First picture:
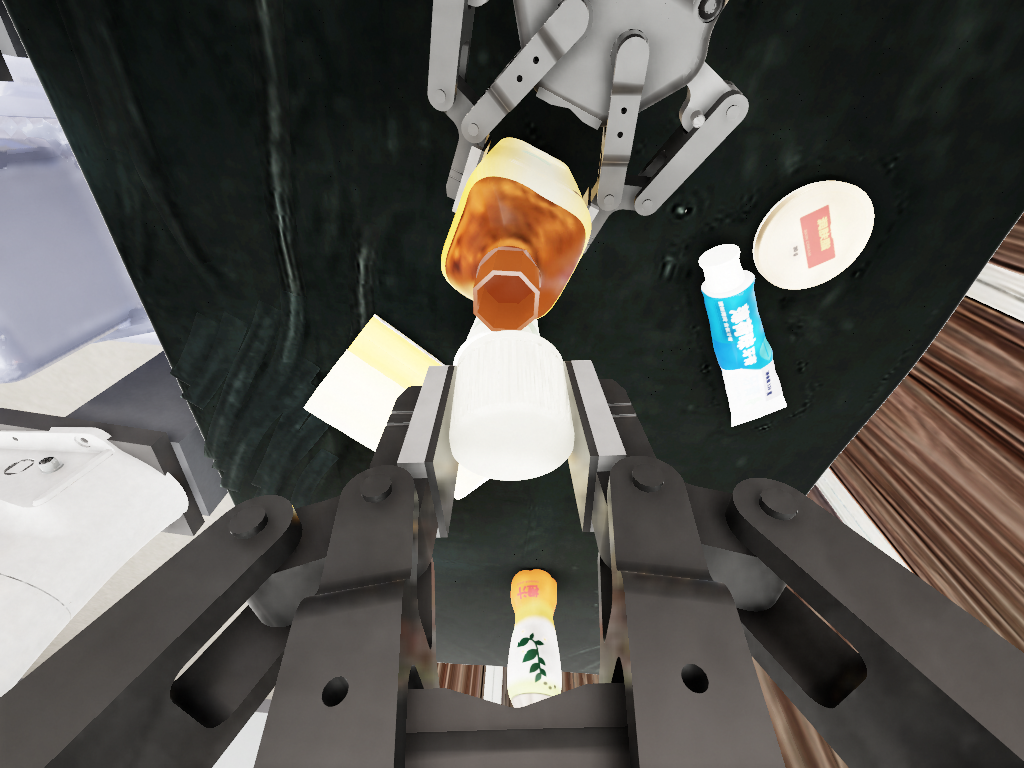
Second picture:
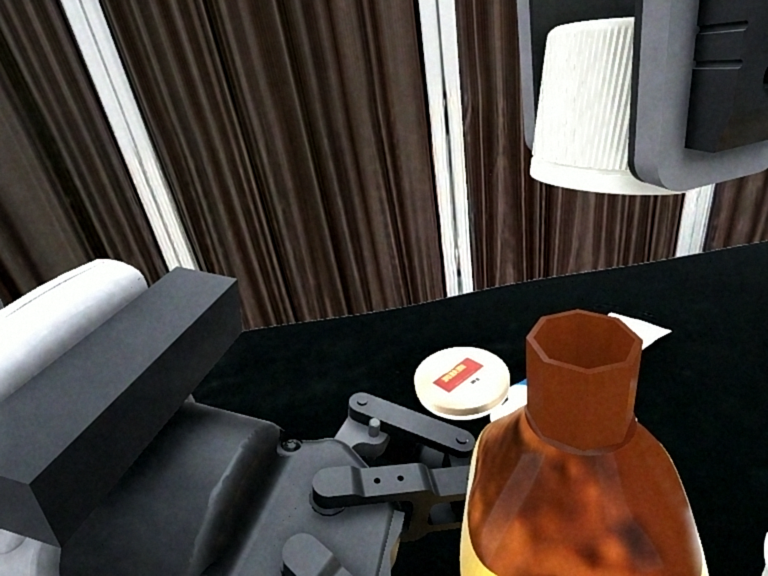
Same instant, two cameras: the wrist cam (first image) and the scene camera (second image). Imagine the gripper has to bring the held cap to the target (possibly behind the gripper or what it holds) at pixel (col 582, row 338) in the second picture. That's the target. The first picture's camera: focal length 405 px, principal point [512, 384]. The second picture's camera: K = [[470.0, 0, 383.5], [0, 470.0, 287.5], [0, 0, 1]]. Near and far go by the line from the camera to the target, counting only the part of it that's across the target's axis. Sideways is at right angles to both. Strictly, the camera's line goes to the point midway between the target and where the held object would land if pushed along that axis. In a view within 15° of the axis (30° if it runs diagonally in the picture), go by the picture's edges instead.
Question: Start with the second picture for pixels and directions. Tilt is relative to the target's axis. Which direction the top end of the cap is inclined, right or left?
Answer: It is inclined to the right.
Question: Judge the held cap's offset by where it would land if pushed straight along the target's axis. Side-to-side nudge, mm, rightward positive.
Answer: -3.0 mm
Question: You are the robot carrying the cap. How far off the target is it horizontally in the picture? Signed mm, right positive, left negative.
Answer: +3.0 mm
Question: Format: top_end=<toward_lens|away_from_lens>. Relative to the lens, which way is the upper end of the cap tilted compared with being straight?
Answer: top_end=away_from_lens
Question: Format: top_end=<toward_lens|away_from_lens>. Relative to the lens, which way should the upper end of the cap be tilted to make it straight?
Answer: top_end=toward_lens
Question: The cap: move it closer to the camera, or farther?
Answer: Closer
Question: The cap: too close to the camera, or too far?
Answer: Too far
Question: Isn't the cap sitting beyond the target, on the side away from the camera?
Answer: Yes
